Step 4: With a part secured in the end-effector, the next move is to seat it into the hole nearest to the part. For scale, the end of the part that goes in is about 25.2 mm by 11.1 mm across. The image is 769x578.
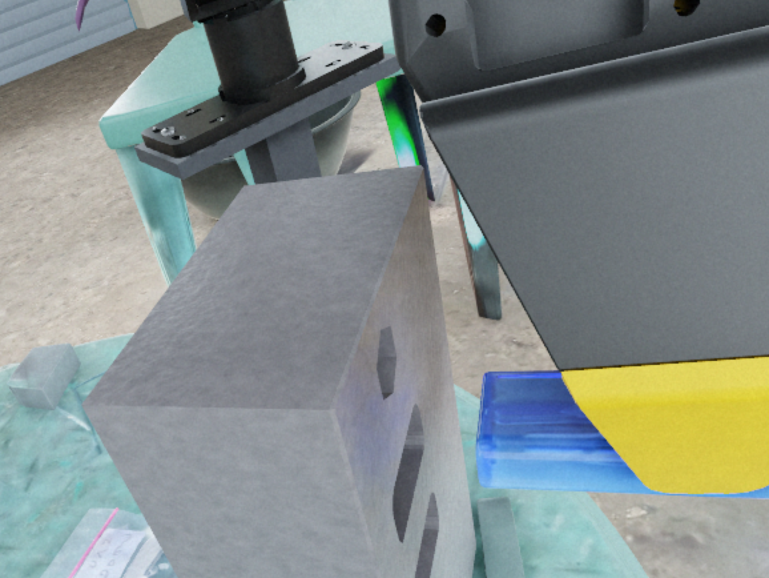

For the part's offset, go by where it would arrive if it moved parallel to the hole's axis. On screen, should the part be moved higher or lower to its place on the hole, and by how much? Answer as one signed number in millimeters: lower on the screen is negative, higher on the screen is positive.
-8.4 mm
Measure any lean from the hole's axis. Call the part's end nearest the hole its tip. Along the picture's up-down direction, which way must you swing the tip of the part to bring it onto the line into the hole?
Upward
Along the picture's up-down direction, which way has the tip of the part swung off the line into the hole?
Downward
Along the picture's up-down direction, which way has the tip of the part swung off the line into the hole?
Downward
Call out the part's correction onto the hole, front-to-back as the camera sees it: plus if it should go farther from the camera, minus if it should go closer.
-3.2 mm
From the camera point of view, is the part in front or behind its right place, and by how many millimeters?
Behind, 3.2 mm
